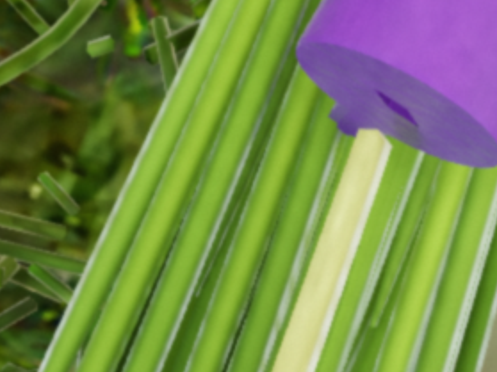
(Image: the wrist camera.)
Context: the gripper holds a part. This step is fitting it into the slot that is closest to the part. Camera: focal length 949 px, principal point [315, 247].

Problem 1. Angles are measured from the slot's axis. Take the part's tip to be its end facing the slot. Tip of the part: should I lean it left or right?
Right.

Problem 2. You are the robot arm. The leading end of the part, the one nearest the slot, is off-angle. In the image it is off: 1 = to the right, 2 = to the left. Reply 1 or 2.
2

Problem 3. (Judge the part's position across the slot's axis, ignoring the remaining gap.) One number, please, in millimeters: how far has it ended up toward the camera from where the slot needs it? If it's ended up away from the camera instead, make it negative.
+8.7 mm

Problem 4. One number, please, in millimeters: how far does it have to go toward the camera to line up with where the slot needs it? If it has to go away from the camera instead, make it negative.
-8.7 mm

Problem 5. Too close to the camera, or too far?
Too close.
